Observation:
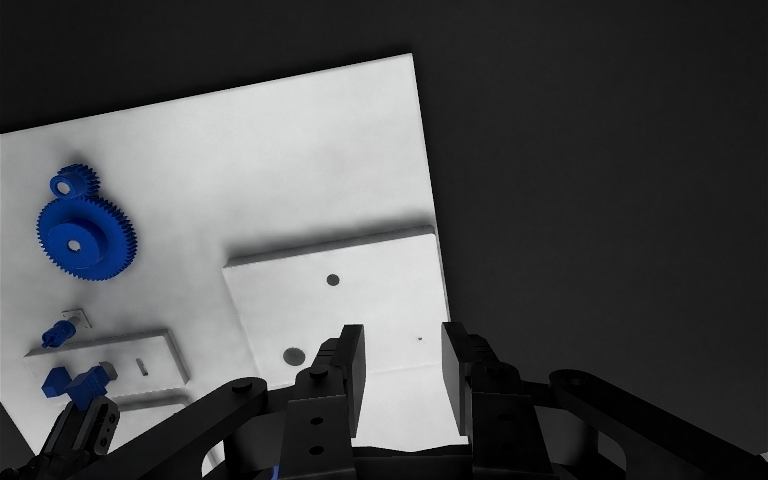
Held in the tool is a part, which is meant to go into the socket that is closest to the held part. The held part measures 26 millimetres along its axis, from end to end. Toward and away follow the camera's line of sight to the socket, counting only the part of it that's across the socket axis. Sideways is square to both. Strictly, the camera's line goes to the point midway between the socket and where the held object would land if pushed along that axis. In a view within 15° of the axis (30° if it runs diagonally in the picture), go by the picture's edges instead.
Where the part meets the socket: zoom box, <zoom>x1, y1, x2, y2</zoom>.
<zoom>50, 320, 150, 420</zoom>
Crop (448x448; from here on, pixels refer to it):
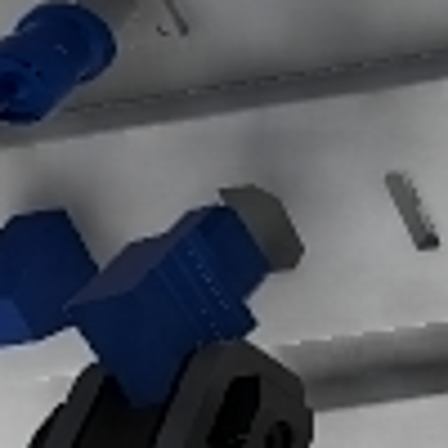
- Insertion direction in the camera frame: [0.01, -0.37, 0.93]
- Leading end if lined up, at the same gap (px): [235, 260]
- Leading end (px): [232, 243]
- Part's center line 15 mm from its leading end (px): [175, 303]
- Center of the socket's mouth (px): [265, 228]
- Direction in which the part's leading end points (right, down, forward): [0.00, -0.36, 0.93]
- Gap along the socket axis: 8.3 mm
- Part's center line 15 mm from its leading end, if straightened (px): [175, 304]
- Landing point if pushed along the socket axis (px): [262, 211]
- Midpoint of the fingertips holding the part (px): [184, 415]

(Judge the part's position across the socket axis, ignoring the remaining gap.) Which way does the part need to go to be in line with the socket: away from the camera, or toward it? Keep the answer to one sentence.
It needs to go away from the camera.

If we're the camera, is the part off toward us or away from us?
toward us
